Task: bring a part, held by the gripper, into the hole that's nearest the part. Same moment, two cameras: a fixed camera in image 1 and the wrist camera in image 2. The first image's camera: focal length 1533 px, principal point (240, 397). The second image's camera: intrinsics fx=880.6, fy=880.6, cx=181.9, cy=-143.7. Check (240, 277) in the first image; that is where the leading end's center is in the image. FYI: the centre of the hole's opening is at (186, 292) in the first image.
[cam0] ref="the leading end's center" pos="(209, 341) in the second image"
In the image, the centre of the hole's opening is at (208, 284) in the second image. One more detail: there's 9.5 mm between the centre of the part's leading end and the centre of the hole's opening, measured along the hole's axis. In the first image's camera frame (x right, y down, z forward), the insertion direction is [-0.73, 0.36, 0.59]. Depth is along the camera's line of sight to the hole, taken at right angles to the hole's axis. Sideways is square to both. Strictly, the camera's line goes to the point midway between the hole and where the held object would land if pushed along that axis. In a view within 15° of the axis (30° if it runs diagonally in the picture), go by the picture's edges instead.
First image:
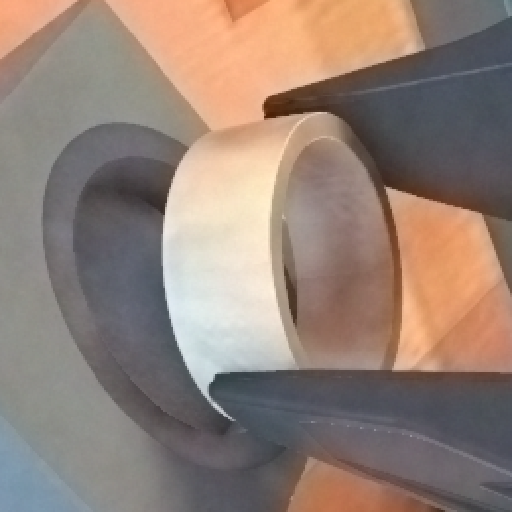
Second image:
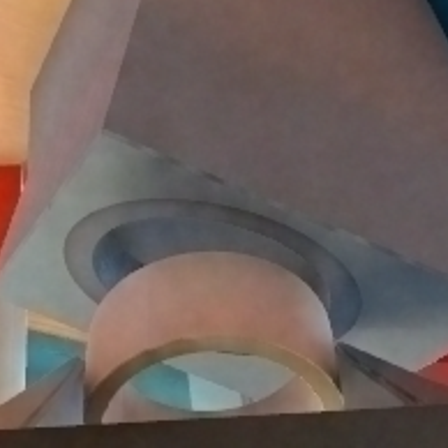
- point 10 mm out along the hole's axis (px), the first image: (239, 263)
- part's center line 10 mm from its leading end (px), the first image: (307, 269)
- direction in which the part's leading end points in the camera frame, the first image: [-0.87, 0.07, 0.49]
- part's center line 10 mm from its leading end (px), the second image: (212, 399)
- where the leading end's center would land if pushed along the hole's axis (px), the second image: (218, 283)
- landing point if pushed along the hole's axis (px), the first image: (190, 305)

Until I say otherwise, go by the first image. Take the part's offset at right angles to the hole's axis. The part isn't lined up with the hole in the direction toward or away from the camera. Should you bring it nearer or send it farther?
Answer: Farther

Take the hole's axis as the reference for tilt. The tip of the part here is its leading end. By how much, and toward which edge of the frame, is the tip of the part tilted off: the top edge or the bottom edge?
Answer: 19° toward the top edge

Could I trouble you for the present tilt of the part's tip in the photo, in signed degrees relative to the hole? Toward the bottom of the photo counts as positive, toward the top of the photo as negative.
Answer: -19°

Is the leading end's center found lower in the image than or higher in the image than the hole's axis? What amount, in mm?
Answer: 1.7 mm lower

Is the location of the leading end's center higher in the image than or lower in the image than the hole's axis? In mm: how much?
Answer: 1.7 mm lower

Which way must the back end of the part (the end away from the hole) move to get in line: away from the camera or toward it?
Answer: Toward it

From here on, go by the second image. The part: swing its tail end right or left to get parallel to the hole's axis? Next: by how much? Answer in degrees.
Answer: 10° left

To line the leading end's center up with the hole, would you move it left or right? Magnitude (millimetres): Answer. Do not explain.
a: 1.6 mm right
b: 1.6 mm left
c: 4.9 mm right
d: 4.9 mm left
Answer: b
